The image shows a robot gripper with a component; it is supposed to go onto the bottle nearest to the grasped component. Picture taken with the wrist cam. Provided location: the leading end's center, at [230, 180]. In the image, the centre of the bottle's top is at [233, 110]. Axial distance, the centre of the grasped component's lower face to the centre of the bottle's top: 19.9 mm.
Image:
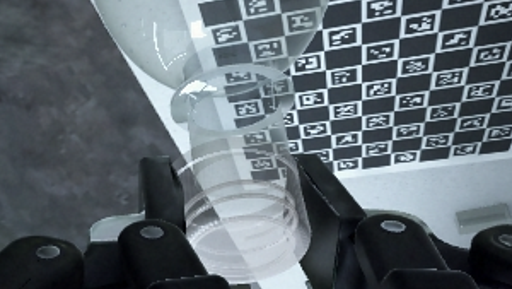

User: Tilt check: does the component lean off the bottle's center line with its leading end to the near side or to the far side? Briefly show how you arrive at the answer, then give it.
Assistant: If it were straight, the component would be seen about 64° from end-on
It's seen about 54° from end-on
Its back end leans 64 - 54 = 10° to the near side, so its leading end points to the far side
=> far side

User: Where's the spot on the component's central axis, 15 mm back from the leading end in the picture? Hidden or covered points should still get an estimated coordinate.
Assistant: [239, 234]

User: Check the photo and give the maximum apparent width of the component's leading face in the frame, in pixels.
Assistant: 134 px

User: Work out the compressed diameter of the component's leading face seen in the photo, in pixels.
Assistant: 79 px

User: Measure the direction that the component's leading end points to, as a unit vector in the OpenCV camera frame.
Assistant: [-0.04, -0.76, 0.65]

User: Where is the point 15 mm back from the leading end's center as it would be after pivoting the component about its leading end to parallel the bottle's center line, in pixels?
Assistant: [239, 240]

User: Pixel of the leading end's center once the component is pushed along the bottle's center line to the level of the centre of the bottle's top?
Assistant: [219, 107]

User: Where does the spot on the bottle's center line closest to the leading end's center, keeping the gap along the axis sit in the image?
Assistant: [244, 182]
